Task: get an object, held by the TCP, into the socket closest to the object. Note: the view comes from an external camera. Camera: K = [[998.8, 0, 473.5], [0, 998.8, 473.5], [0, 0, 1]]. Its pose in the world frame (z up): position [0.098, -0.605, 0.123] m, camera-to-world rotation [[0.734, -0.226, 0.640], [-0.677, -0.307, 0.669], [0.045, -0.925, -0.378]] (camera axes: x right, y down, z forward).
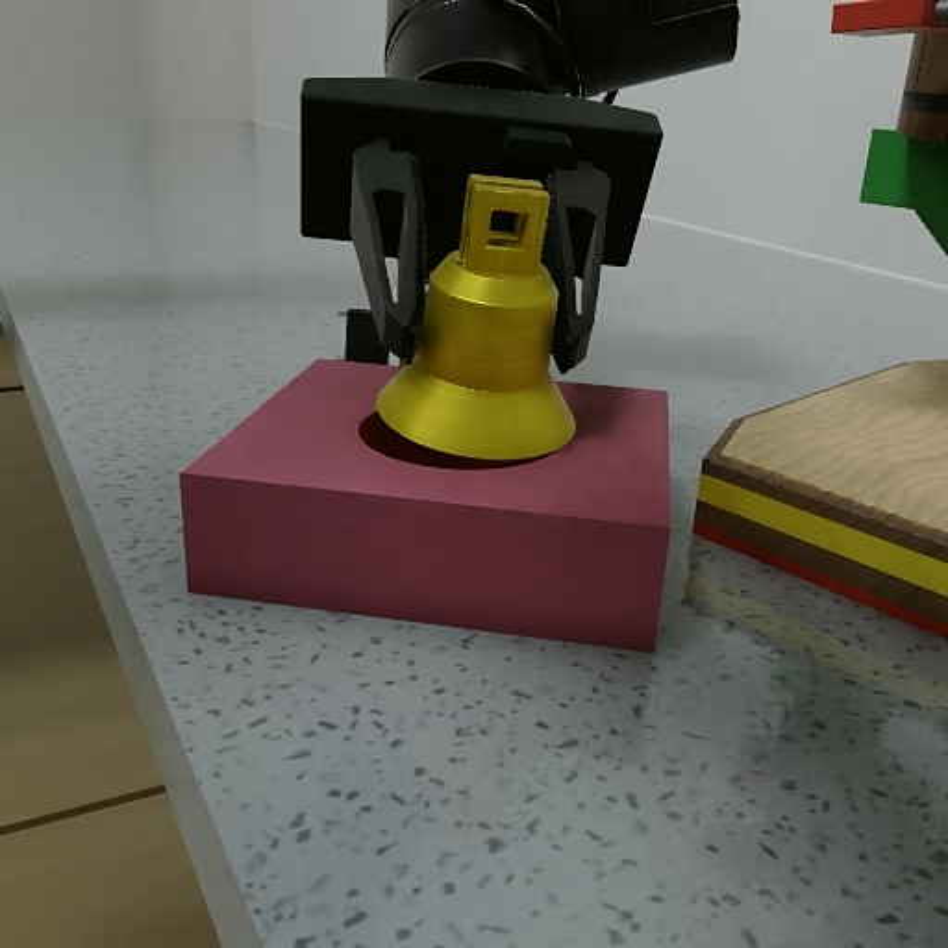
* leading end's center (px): (476, 411)
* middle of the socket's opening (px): (460, 431)
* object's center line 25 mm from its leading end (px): (488, 324)
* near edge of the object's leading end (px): (473, 458)
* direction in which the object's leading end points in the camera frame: [-0.13, 0.87, 0.48]
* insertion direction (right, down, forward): [-0.04, 0.92, 0.38]
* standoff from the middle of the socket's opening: 0.005 m
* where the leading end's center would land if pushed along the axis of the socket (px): (475, 427)

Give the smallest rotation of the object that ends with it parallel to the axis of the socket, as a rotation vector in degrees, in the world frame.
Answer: [-8, 1, 0]

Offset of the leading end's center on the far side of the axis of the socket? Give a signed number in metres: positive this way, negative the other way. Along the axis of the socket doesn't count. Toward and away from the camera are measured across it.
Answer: 0.004

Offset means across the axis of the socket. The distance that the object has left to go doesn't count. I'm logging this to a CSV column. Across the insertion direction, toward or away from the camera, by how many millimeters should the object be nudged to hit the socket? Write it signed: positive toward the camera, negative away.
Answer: 4

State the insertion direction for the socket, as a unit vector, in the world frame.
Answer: [0.00, 0.00, -1.00]

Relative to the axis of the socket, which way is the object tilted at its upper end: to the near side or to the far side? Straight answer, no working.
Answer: near side

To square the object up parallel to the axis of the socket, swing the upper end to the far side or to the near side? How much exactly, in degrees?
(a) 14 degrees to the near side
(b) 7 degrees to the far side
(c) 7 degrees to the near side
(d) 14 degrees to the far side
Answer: b

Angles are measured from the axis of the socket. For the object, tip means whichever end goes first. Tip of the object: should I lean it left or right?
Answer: Right.

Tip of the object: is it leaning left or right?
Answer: Left.

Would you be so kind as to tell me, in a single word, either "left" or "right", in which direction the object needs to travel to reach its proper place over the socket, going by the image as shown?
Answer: left
